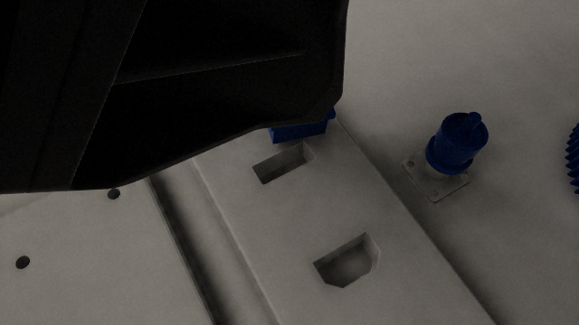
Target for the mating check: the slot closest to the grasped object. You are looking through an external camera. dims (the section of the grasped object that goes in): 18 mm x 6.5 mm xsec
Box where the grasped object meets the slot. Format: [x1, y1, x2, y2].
[220, 60, 370, 210]
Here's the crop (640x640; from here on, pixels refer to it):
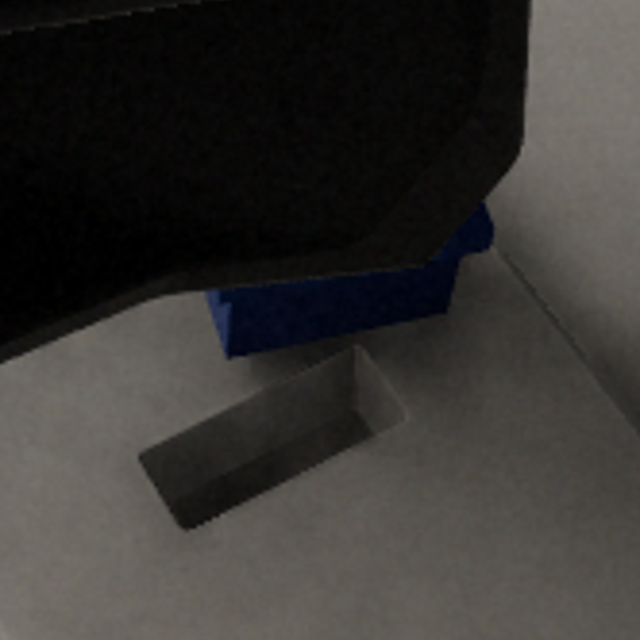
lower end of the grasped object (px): (326, 302)
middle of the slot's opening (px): (274, 435)
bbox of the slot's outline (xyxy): [136, 342, 410, 533]
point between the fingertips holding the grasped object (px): (427, 136)
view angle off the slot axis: 28°
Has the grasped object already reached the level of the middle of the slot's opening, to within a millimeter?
yes
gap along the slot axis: 0.8 mm
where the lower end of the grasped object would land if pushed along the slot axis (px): (326, 308)
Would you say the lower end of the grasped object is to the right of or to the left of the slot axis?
right
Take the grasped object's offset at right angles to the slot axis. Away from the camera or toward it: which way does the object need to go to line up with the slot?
toward
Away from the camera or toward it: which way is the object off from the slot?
away
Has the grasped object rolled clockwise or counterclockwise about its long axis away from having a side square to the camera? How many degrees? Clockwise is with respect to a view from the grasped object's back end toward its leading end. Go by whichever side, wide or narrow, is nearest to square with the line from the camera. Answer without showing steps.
counterclockwise, 24°
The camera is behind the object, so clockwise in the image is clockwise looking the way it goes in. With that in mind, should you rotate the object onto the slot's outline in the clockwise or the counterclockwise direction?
Rotate it in the counterclockwise direction.
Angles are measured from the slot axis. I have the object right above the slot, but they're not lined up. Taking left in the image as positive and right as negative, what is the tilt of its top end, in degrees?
-4°
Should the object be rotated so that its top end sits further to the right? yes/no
no
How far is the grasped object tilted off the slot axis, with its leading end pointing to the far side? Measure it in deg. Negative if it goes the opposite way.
-3
